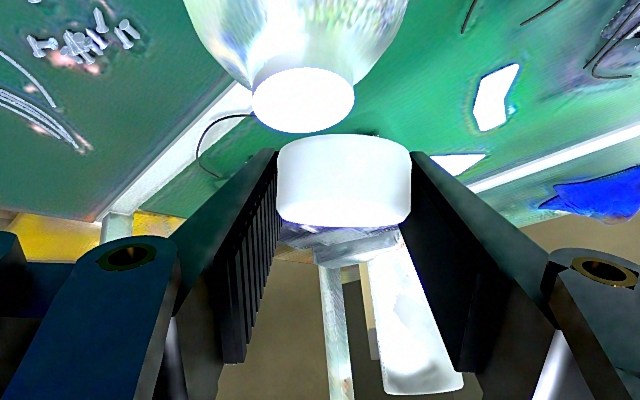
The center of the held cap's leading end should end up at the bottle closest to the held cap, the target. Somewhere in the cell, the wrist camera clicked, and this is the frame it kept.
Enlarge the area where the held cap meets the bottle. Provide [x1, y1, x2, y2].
[140, 0, 440, 300]
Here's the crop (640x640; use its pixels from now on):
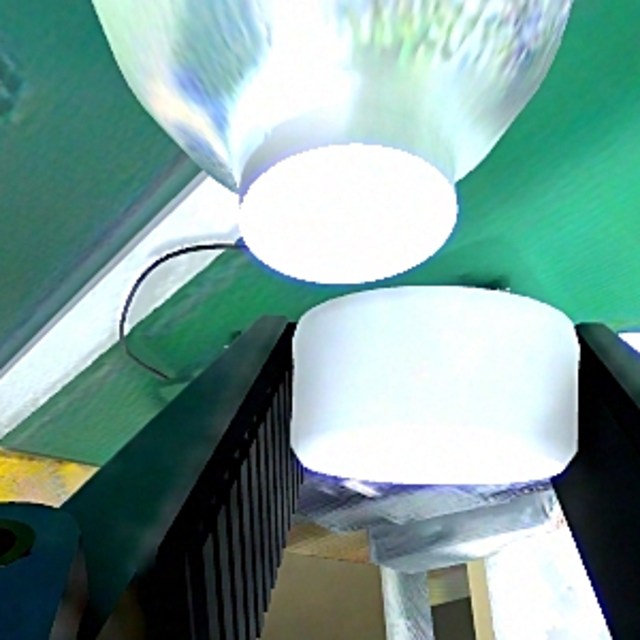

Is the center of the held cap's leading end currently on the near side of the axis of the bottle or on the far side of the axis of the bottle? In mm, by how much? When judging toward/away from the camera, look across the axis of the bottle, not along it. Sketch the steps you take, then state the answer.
Leading end at [434, 336], bottle at [348, 222]
Gap along the axis ≈ 19.4 mm
Pushed straight on, it lands at [418, 213]
Its miss has a component of 0.6 px to the near side
Scale that way ≈ 4.59 px/mm
Offset = 0.6 / 4.59 = 0.1 mm
=> near side, 0.1 mm

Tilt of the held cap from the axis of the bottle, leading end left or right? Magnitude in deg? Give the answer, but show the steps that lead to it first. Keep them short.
Leading end at [434, 336]
10 mm back along its center line: [432, 413]
If it were straight, that would be at [443, 407]
The difference has a component of 10.7 px left
At about 8.06 px/mm, that's 10.7 / 8.06 = 1.3 mm
Its tail end leans asin(1.3 / 10) = 7° that way, so its leading end points right
=> right, 7°

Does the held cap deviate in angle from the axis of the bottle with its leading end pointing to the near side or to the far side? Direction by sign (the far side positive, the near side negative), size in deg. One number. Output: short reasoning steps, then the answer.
If it were straight, the held cap would be seen about 61° from end-on
It's seen about 72° from end-on
Its tail end leans 72 - 61 = 11° to the far side, so its leading end points to the near side
=> -11

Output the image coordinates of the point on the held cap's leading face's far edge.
[435, 373]

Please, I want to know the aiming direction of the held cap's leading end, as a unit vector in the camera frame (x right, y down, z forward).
[0.03, -0.98, 0.19]
